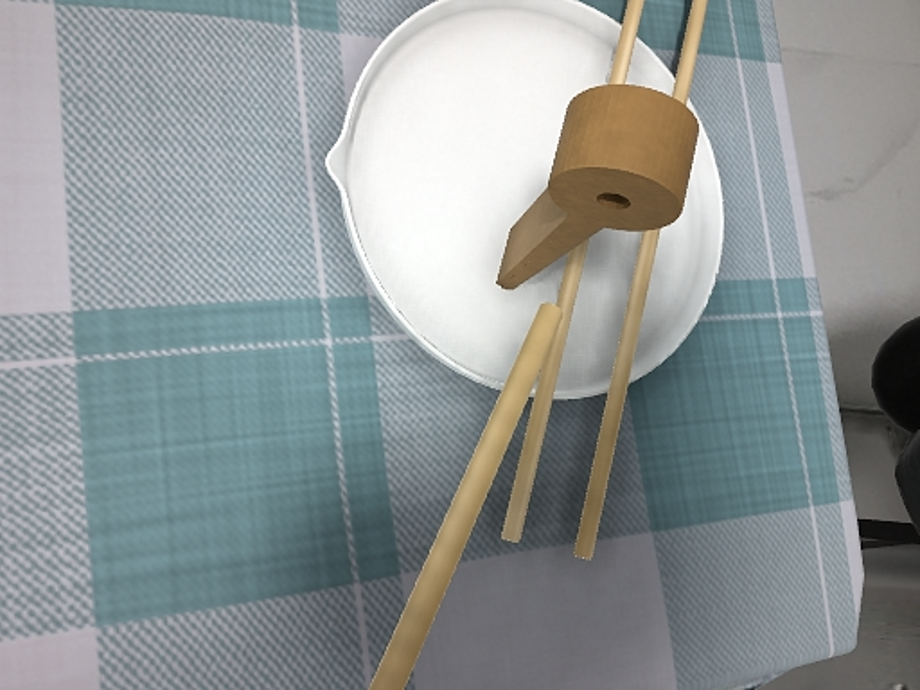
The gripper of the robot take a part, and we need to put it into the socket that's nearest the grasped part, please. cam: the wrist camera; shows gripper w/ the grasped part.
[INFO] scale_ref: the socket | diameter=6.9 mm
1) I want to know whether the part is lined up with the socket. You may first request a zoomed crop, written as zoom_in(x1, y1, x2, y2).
zoom_in(310, 100, 710, 500)
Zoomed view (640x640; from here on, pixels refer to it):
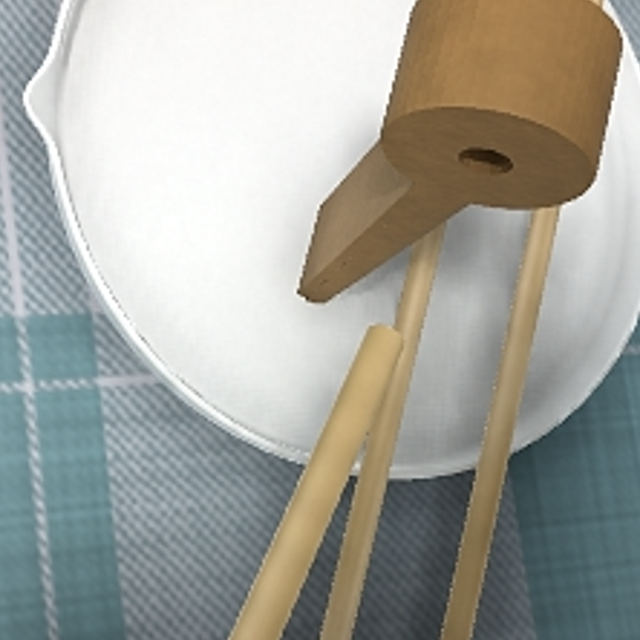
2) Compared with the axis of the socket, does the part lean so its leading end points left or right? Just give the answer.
right
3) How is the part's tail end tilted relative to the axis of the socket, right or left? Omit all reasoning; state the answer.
left
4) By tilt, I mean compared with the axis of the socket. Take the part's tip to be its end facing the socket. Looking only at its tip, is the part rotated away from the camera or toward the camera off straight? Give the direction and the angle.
Away from the camera, 14°
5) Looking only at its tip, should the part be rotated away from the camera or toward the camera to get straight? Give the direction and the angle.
Toward the camera, 14°
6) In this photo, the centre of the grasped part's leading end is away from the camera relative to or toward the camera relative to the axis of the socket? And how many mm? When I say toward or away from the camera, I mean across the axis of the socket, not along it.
toward, 2.6 mm
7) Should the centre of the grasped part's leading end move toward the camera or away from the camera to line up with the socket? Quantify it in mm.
away, 2.6 mm
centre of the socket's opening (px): (485, 161)
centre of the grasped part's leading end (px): (386, 334)
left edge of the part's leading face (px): (367, 327)
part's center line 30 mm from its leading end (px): (294, 547)
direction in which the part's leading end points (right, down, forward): [0.39, -0.80, 0.45]
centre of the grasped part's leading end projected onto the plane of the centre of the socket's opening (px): (433, 141)
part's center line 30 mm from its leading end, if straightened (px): (328, 575)
